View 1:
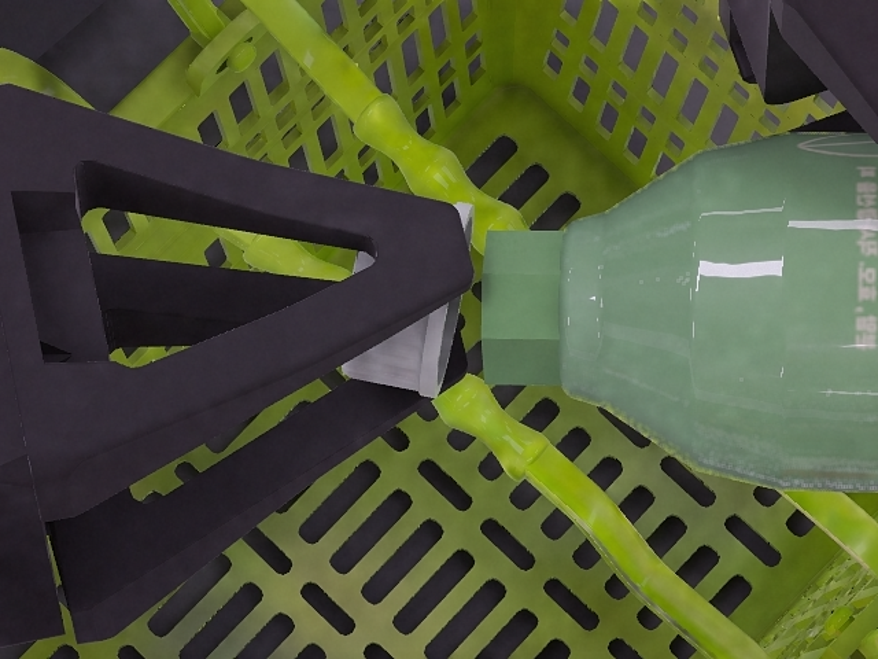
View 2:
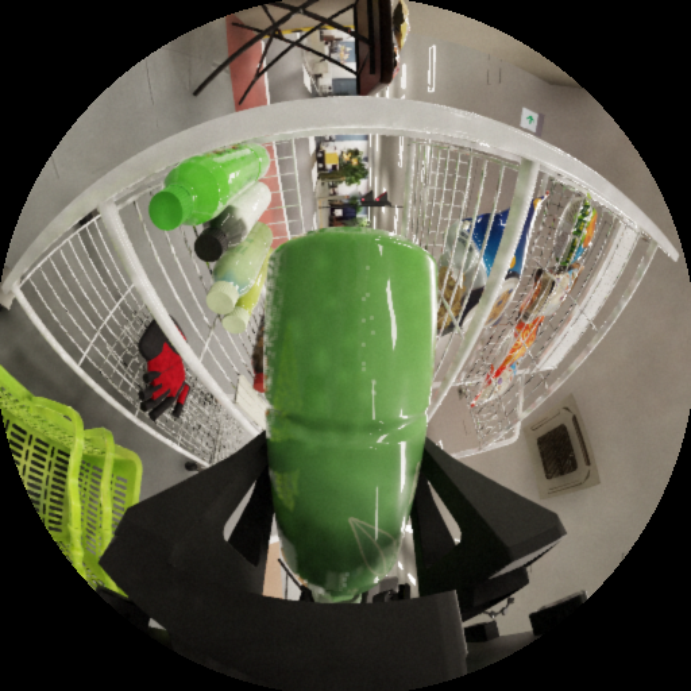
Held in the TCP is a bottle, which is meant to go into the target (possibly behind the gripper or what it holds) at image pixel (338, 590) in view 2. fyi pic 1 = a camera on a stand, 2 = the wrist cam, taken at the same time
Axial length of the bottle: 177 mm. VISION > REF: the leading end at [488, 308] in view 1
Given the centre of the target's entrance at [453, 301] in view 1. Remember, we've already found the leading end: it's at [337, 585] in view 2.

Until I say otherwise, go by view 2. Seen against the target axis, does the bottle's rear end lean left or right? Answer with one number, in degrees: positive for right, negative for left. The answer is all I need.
4
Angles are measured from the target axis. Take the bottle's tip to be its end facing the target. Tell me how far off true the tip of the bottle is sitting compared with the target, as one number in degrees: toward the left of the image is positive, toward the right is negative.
4°
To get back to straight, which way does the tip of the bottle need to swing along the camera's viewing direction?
Toward the camera
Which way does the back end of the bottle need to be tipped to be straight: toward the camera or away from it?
The back end needs to be tipped away from the camera.
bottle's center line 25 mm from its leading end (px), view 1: [641, 309]
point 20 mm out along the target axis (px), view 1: [573, 325]
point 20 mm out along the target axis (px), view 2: [335, 572]
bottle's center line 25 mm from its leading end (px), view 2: [338, 565]
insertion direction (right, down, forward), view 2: [0.05, 0.99, -0.09]
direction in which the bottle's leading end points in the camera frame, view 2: [-0.04, 1.00, 0.07]
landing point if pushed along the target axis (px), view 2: [338, 590]
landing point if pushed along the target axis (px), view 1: [453, 301]
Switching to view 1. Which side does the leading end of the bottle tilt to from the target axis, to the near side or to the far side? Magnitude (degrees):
3° to the far side
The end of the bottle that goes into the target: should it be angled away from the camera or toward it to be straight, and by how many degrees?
Toward the camera, 3°
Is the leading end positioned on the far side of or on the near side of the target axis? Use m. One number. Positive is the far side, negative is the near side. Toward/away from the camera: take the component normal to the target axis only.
-0.0002
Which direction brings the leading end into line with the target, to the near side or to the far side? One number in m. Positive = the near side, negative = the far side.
-0.0002
